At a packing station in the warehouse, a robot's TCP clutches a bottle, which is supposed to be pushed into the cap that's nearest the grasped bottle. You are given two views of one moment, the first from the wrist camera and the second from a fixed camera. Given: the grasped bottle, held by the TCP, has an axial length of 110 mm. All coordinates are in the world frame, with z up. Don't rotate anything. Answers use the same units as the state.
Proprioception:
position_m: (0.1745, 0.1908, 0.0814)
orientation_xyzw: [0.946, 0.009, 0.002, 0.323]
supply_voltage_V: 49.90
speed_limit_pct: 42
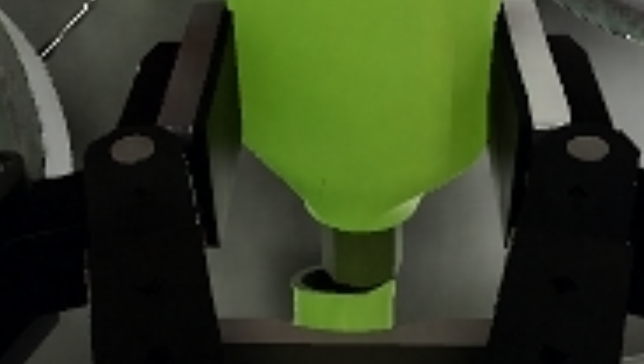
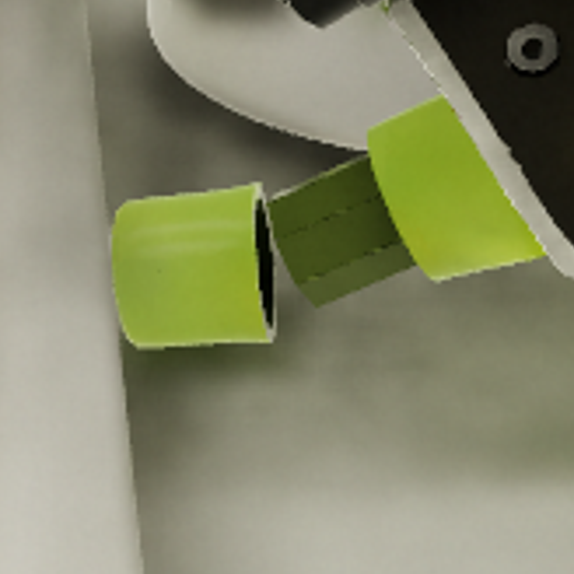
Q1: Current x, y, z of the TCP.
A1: (0.1745, 0.1908, 0.0814)
